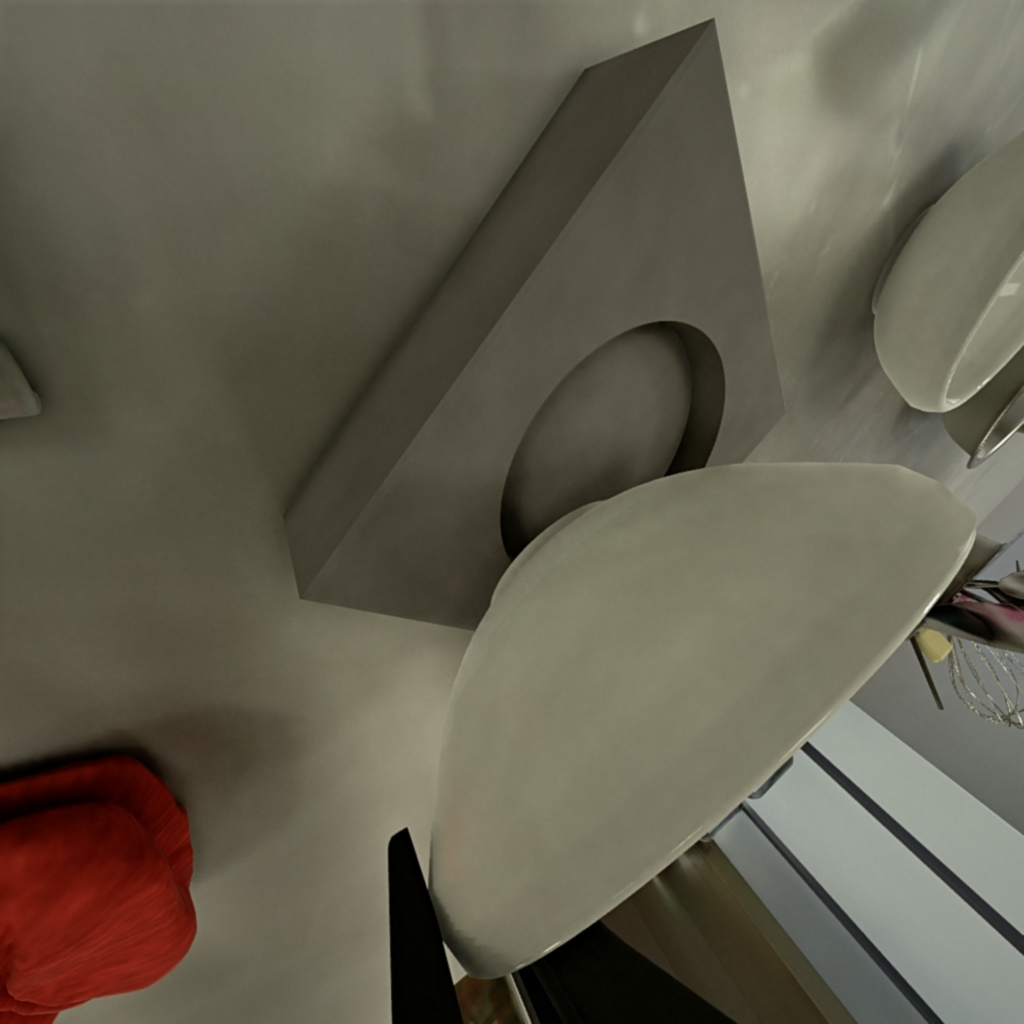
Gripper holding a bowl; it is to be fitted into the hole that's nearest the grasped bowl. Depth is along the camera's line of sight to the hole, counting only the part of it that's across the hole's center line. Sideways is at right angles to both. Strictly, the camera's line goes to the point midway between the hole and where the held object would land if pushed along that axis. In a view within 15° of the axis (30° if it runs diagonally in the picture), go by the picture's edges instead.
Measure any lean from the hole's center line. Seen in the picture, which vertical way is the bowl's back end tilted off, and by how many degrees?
Down, 3°
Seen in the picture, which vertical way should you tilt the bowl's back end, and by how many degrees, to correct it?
Up, 3°
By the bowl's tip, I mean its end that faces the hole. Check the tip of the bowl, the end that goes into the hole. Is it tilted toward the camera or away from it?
Toward the camera
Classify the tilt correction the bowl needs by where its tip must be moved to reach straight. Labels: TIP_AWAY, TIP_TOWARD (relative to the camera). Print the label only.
TIP_AWAY
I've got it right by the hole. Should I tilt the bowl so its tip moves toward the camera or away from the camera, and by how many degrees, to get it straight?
Tip away from the camera, 11°
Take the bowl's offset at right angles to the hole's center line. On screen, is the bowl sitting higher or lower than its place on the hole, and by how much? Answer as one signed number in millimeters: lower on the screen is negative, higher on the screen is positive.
-32 mm
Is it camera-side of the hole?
Yes.
